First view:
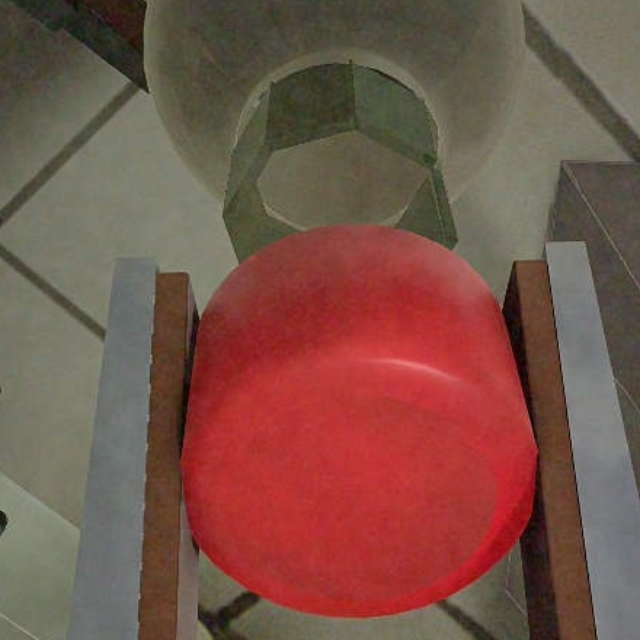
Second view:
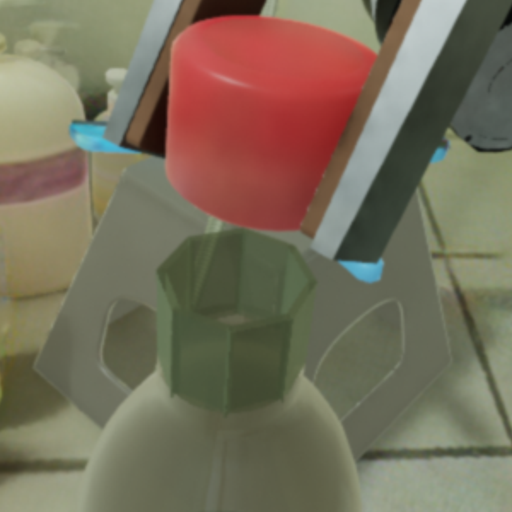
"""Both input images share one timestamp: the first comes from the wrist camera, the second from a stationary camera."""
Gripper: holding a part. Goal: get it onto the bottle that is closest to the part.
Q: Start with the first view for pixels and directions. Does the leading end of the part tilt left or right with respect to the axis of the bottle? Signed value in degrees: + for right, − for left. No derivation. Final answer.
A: -1.2
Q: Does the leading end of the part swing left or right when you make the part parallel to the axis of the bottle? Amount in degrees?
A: right, 1.2 degrees
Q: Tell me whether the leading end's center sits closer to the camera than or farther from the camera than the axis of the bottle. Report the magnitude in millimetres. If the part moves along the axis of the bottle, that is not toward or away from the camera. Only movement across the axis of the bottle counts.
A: farther, 6.3 mm
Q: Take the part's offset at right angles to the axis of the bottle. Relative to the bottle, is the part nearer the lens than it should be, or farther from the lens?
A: Farther
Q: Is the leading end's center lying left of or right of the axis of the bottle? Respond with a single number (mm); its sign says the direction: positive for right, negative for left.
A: 0.8
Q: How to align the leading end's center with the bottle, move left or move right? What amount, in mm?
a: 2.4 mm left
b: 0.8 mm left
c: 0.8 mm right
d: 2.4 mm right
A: b
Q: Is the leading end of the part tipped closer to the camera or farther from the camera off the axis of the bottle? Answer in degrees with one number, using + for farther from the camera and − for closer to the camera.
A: -3.9
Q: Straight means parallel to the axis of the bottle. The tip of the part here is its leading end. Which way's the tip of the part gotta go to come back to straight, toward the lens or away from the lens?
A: Away
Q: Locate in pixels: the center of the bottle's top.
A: (341, 229)
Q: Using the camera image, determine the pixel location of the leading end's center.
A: (351, 348)
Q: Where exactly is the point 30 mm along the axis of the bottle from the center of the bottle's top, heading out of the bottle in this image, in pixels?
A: (343, 378)
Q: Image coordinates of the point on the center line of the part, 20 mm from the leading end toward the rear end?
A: (359, 481)
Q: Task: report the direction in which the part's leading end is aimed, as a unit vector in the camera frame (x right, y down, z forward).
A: [-0.04, -0.53, 0.85]
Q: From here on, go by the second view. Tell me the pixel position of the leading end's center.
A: (266, 183)
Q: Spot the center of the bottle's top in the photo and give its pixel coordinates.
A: (237, 274)
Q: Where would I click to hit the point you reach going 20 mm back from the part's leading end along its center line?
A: (281, 65)
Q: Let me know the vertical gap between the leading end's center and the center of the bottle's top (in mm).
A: 14.8 mm
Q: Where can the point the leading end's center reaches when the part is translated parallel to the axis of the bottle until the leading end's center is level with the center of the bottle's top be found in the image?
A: (259, 255)
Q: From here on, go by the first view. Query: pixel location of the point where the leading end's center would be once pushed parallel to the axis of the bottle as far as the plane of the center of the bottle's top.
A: (349, 279)
